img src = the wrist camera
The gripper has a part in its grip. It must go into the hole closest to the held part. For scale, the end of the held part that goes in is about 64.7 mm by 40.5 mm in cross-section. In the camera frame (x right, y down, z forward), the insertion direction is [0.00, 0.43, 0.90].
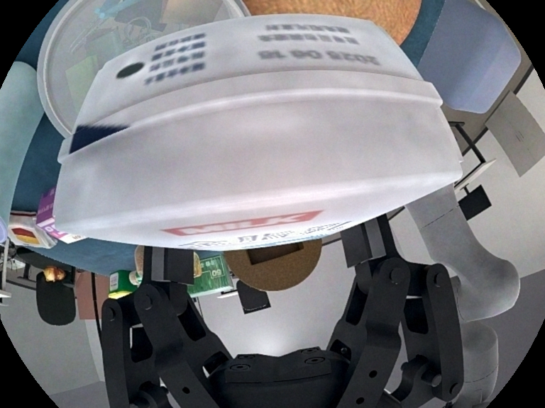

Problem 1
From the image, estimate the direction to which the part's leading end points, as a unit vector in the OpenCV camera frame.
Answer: [0.02, 0.23, 0.97]
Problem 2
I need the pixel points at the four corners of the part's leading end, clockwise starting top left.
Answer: (215, 190), (309, 178), (320, 239), (219, 251)
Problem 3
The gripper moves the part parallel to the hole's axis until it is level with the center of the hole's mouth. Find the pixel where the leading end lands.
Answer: (269, 254)
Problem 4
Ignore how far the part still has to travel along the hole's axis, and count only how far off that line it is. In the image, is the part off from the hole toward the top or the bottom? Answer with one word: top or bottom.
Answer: bottom
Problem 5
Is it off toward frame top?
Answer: No
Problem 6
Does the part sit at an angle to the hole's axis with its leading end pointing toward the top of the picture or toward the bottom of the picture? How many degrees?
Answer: Up, 12 deg
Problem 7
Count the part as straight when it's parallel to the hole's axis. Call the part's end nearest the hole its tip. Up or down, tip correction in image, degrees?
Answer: Down 12°
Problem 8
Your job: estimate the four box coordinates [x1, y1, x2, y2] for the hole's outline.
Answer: [240, 216, 305, 266]
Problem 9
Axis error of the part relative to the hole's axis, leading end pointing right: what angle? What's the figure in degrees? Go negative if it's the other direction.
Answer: 1
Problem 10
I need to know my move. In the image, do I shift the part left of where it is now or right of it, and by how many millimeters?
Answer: Right of it, 4 mm
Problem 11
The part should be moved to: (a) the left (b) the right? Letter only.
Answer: b
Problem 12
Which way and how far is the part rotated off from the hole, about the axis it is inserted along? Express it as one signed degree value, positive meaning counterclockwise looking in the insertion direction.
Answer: -11°
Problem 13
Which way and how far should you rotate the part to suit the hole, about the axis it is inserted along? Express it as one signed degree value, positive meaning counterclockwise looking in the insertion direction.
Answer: +11°
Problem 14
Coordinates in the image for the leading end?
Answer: (265, 214)
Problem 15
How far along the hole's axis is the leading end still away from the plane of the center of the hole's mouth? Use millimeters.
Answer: Can't tell exactly from this far: roughly 110 to 136 mm. A closer look would settle it.
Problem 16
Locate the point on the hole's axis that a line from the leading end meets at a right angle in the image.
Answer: (271, 189)
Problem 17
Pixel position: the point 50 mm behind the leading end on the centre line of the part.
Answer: (258, 190)
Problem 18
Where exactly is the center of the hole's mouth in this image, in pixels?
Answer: (272, 240)
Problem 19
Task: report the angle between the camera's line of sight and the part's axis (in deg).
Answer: 11 deg
